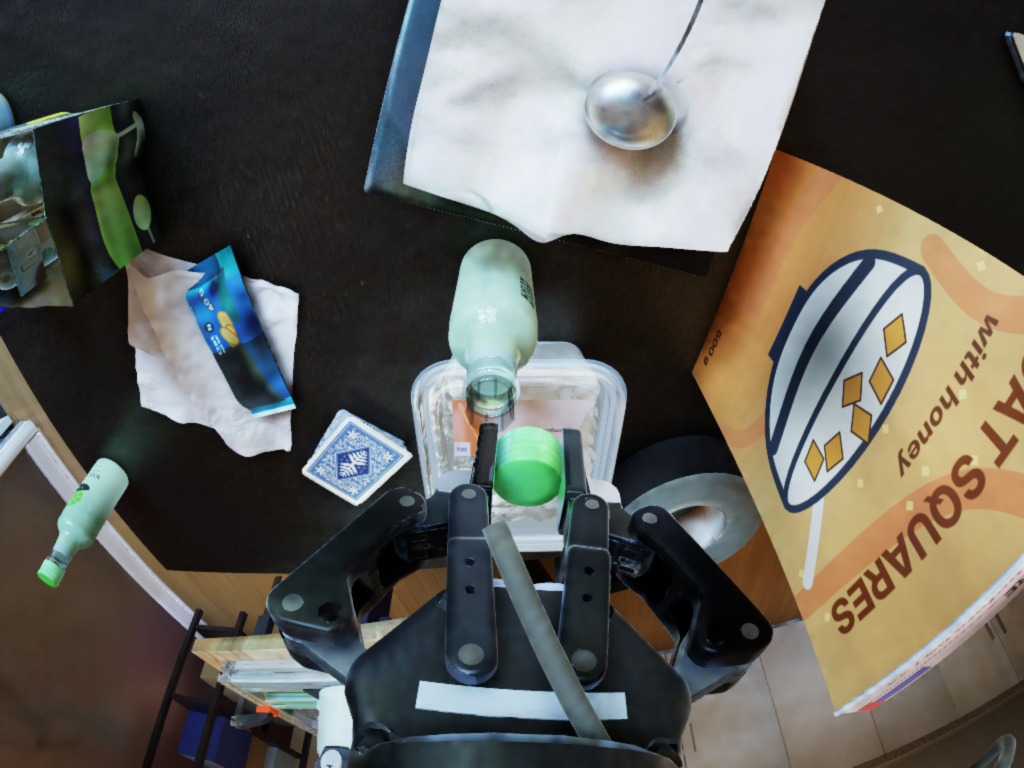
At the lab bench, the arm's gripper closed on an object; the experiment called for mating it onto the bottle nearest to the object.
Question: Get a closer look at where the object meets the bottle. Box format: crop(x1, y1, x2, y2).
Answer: crop(410, 340, 630, 560)
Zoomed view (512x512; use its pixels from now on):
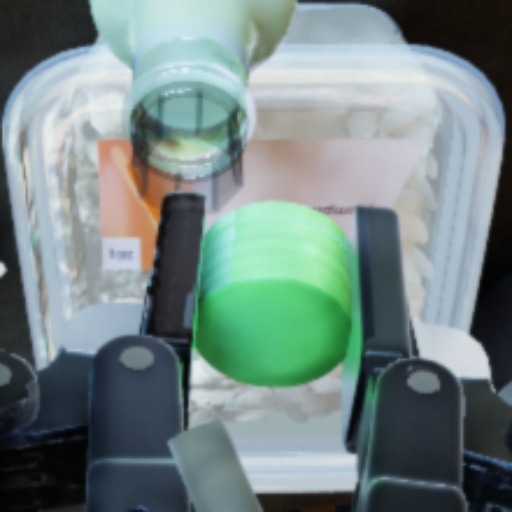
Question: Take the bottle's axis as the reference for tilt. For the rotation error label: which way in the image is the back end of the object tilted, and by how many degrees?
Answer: Left, 4°
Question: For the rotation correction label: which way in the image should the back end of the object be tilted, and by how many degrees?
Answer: Right, 4°
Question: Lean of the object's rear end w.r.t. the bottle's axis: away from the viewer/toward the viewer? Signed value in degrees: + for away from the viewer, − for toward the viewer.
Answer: 0
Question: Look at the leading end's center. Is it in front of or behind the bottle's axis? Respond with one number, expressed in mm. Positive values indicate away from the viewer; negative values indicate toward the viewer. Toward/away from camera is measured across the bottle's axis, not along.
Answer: 0.5
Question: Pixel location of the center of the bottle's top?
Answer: (187, 175)
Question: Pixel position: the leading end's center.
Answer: (276, 259)
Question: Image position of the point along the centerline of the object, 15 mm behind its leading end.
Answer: (272, 324)
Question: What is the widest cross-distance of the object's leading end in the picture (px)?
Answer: 154 px
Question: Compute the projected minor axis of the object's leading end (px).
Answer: 112 px
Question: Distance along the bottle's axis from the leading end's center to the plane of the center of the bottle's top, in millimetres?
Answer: 21.9 mm
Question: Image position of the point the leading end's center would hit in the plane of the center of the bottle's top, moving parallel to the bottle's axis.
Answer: (271, 176)
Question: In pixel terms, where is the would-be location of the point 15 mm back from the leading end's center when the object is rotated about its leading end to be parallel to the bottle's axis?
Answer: (280, 323)
